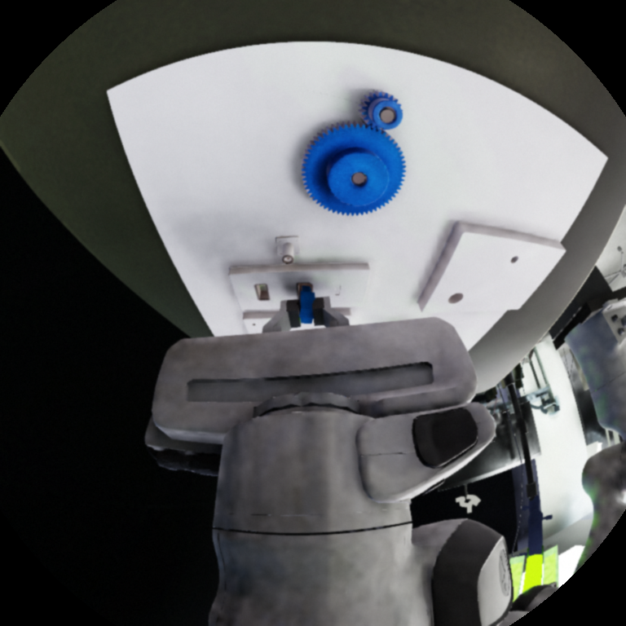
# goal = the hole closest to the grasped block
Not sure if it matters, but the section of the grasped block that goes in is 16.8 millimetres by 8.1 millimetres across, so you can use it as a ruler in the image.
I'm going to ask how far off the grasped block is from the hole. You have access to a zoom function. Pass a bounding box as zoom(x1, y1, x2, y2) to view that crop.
zoom(270, 260, 370, 360)
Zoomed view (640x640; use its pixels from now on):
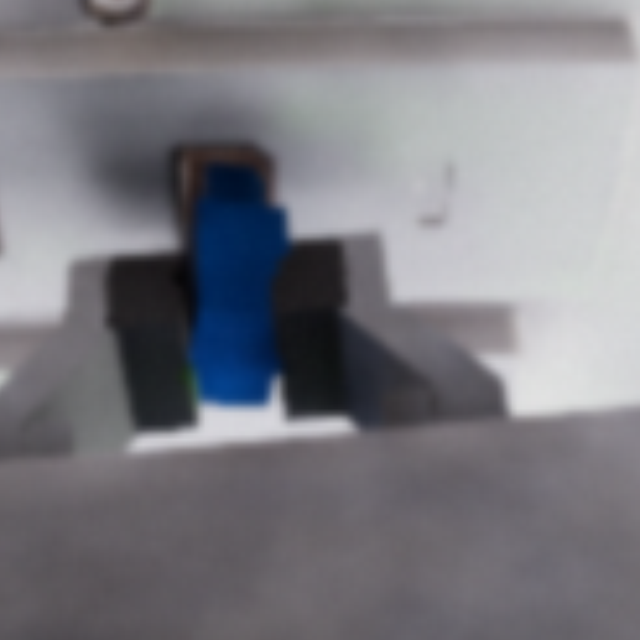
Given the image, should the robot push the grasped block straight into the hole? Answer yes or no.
No. Turn the grasped block 11° counterclockwise, as seen from its back end. Then push it straight in.
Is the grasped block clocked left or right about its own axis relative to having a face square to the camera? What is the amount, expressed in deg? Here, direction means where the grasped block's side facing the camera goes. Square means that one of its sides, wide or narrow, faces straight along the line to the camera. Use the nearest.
12° right
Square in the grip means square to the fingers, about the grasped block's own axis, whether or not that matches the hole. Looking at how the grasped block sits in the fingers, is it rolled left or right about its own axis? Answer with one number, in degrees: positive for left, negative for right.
-15
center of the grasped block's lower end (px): (225, 203)
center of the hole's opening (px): (225, 198)
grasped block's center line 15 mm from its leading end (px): (230, 292)
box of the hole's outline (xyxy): [180, 149, 267, 244]
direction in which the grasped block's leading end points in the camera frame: [-0.06, -0.82, 0.57]
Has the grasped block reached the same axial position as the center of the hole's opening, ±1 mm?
yes
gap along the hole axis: 0.5 mm
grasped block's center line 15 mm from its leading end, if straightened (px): (228, 292)
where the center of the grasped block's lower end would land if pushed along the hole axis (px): (225, 201)
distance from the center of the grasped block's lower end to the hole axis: 0.6 mm
